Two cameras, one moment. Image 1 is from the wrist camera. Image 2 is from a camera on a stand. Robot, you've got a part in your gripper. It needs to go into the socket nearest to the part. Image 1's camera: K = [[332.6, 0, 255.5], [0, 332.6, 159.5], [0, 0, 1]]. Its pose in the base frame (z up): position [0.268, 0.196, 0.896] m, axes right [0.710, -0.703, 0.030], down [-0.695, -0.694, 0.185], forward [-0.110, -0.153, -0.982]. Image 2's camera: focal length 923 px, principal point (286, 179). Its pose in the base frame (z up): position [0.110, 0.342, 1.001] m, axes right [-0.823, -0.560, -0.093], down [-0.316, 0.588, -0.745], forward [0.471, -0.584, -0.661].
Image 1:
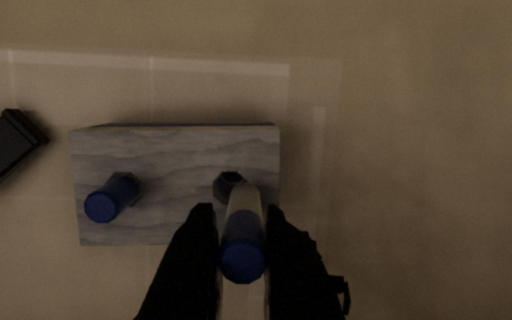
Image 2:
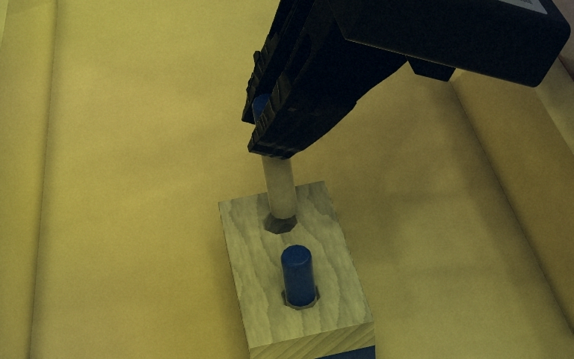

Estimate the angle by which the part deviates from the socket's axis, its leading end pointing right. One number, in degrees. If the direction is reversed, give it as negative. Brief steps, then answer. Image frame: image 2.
Leading end at (284, 209)
30 mm back along its center line: (272, 138)
If it were straight, that would be at (274, 137)
The difference has a component of 2.3 px left
At about 3.35 px/mm, that's 2.3 / 3.35 = 0.7 mm
Its tail end leans asin(0.7 / 30) = 1° that way, so its leading end points right
So: +1

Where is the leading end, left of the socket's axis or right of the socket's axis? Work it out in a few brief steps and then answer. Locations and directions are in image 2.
Leading end at (284, 209), socket at (279, 221)
Gap along the axis ≈ 0.3 mm
Pushed straight in, it lands at (284, 210)
Its miss has a component of 5.9 px right
Scale that way ≈ 3.14 px/mm
Offset = 5.9 / 3.14 = 1.9 mm
So: right

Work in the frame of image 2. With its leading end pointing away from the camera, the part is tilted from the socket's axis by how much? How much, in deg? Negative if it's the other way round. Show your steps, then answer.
If it were straight, the part would be seen about 47° from end-on
It's seen about 46° from end-on
Its tail end leans 47 - 46 = 1° closer to the camera, so its leading end points farther from the camera
So: +1

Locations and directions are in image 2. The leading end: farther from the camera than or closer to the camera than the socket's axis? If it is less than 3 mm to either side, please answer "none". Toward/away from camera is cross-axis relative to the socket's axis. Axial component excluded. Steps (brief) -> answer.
Image 2: leading end at (284, 209), socket at (279, 221)
Image 1: leading end at (245, 195), socket at (230, 188)
Let g be the gap along the axis, d the offset away from image 2's camera, and s the offset to the right in image 2
s ≈ 1.9 mm
In image 2 it looks 3.4 mm out along the axis: 0.72 g + 0.69 d = 3.4
In image 1 it looks 4.7 mm across the axis (right is positive): 1.0 d + 0.08 s = 4.7
Solving: g = 0.4 mm, d = 4.5 mm
So: farther
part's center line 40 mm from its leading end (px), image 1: (243, 253)
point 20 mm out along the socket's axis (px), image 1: (227, 210)
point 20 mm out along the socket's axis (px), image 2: (273, 173)
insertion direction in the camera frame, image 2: [0.09, 0.74, 0.66]
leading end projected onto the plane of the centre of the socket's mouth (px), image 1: (245, 195)

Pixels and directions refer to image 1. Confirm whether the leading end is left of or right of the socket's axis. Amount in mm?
right, 4.6 mm

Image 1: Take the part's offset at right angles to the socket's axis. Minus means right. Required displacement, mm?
4.6 mm
